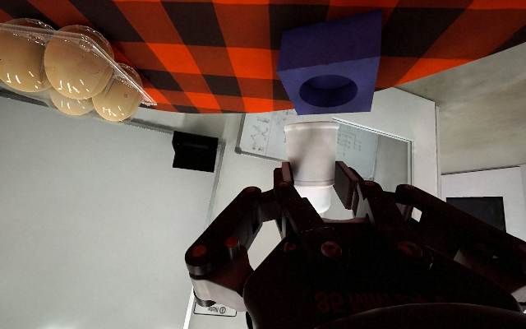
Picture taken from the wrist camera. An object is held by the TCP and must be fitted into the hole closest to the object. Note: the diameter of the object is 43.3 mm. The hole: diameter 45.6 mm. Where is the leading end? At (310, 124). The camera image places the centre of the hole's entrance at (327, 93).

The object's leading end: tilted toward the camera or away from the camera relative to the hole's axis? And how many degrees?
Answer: 19.1° toward
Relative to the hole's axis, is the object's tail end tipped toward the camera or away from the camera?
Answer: away
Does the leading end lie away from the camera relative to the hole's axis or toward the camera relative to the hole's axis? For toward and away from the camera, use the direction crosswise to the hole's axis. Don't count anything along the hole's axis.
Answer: away
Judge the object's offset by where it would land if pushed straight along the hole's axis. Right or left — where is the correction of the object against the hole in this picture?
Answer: Right
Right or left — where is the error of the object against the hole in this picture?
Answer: Left
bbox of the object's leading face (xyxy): [284, 121, 339, 127]
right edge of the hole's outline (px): (357, 93)
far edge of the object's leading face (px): (310, 127)
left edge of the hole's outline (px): (298, 92)
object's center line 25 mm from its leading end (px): (311, 155)
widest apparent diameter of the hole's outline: 59 px
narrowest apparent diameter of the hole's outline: 33 px
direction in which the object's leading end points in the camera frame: [-0.03, -1.00, -0.08]
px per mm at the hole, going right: 1.3
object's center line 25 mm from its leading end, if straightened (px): (307, 153)
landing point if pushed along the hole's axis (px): (314, 95)
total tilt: 20.1°
